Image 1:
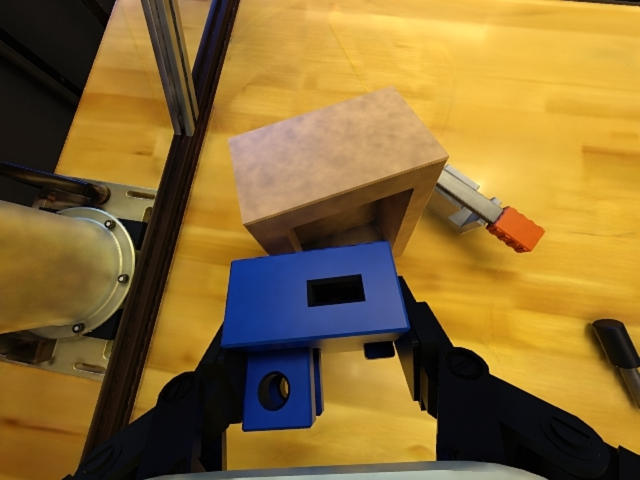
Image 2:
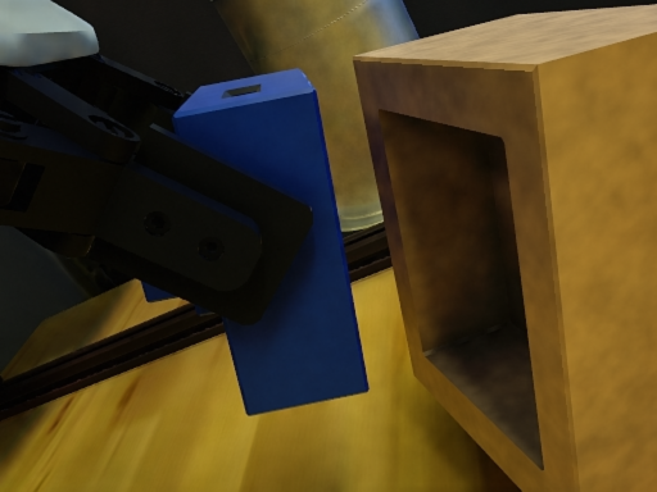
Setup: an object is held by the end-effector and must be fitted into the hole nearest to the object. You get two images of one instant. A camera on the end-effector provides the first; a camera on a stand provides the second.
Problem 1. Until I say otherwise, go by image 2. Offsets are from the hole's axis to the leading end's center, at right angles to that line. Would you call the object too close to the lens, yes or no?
No
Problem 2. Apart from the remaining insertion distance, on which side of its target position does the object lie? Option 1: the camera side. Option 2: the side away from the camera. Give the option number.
2
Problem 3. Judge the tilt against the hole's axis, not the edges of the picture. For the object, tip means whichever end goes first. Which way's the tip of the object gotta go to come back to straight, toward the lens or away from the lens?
Away
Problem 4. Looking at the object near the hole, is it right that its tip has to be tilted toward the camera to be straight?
No
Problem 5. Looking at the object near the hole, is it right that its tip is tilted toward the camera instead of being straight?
Yes
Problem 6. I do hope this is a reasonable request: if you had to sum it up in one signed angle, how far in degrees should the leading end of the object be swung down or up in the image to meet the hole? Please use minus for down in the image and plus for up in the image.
+7°
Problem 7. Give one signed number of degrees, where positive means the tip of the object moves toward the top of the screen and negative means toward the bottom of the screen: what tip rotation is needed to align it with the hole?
7
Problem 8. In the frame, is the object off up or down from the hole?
up
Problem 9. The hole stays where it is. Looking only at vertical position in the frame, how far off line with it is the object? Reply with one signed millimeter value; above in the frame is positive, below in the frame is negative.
+24.9 mm
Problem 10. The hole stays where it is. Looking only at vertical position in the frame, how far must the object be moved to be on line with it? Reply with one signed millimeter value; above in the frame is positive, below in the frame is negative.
-24.9 mm
